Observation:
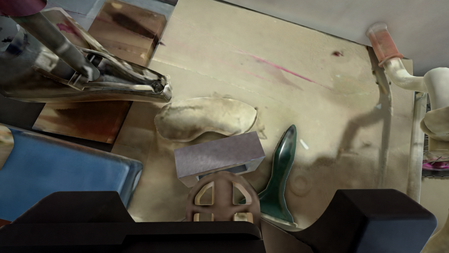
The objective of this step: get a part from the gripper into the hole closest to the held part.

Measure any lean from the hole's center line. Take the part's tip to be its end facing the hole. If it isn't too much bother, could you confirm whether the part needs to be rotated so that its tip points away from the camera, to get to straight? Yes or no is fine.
Yes

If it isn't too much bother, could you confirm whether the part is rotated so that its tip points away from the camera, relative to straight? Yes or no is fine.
No

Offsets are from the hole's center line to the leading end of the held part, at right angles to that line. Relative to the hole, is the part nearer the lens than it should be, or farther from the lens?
Nearer

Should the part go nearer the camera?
No

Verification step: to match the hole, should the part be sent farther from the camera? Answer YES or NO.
YES

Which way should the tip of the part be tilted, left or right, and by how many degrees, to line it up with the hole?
Left, 13.8 degrees

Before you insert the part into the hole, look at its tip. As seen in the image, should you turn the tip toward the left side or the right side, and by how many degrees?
The left side, 13.8 degrees

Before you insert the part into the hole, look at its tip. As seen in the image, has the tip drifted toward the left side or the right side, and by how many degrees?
The right side, 13.8 degrees
